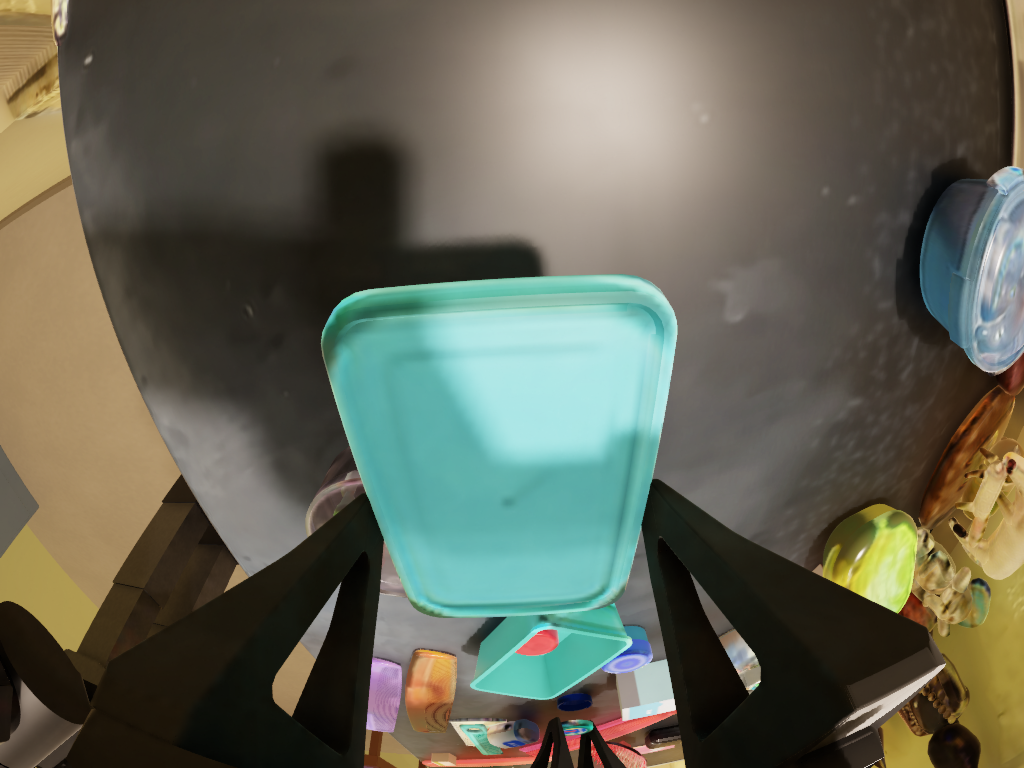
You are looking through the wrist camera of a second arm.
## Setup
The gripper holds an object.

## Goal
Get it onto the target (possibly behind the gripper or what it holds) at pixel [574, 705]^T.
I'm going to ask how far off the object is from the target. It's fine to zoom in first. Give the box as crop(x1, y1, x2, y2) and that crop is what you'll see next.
crop(510, 650, 610, 750)
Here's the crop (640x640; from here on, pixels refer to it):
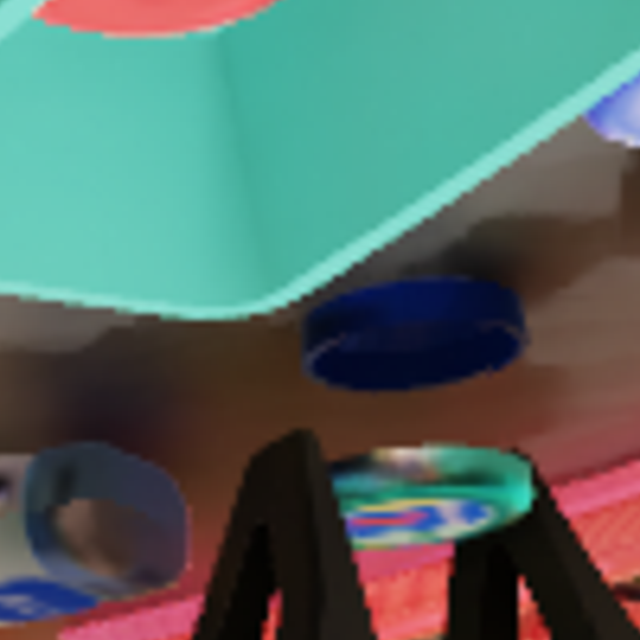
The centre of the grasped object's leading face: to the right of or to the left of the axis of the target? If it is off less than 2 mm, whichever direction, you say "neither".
Left
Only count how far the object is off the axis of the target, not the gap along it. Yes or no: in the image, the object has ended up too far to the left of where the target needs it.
Yes
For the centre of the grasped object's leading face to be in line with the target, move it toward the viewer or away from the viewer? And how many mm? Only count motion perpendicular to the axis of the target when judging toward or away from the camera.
Hard to tell from this view: probably between 14.0 mm toward and 0.0 mm. I'd look again from closer, or from another side.
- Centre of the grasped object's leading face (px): (408, 481)
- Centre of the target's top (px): (415, 357)
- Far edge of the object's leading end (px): (411, 513)
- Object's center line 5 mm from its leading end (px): (410, 511)
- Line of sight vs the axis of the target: 71 deg
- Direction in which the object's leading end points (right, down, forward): [0.01, -0.50, 0.87]
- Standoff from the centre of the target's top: 20.2 mm
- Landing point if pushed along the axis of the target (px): (396, 365)
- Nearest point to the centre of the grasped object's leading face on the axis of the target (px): (427, 474)
